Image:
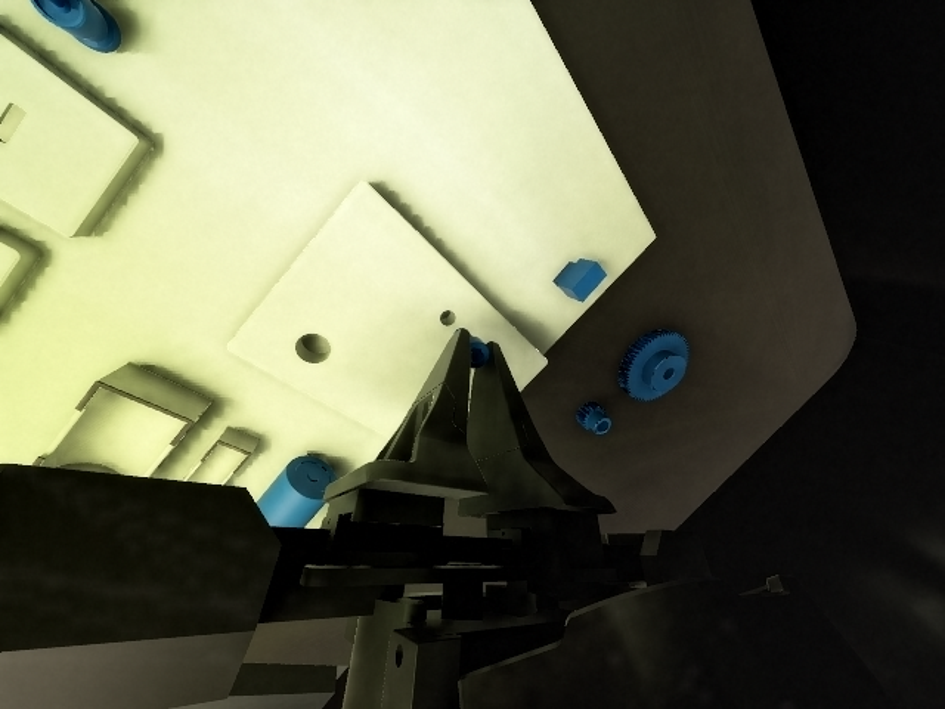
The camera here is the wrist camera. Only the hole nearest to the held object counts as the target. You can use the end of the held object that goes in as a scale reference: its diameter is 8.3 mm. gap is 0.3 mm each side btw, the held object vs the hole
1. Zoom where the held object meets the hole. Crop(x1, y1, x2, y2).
crop(380, 250, 530, 400)
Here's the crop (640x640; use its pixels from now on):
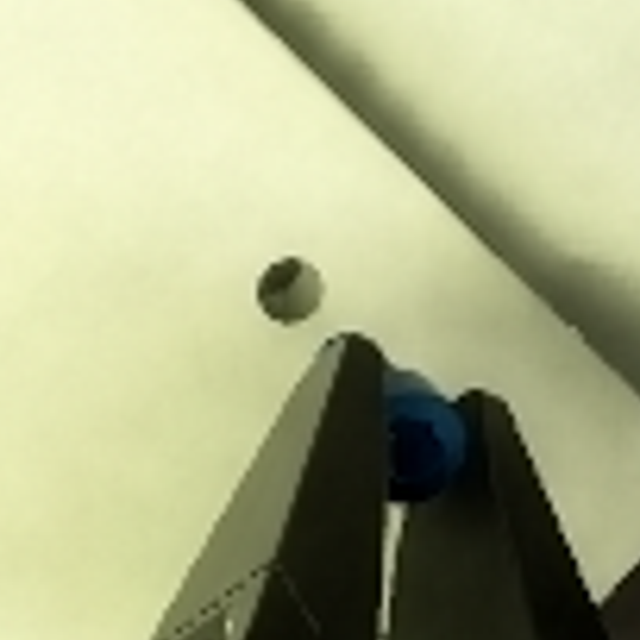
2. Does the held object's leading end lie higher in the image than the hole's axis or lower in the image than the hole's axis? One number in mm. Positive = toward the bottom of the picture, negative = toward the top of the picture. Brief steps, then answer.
Leading end at (346, 362), hole at (291, 291)
Gap along the axis ≈ 20.1 mm
Pushed straight in, it lands at (310, 314)
Its miss has a component of 24.2 px toward the bottom of the picture
Scale that way ≈ 7.09 px/mm
Offset = 24.2 / 7.09 = 3.4 mm
Answer: 3.4
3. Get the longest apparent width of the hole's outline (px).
67 px
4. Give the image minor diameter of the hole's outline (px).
63 px
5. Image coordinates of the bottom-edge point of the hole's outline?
(292, 323)
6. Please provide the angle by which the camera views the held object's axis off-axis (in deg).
23 deg
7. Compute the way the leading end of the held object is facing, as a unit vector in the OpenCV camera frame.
[-0.26, -0.38, 0.89]
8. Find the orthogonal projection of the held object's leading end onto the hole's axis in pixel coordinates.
(326, 338)
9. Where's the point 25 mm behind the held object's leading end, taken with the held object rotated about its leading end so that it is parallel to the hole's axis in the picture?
(404, 441)
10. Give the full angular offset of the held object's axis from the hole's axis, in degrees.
1 deg
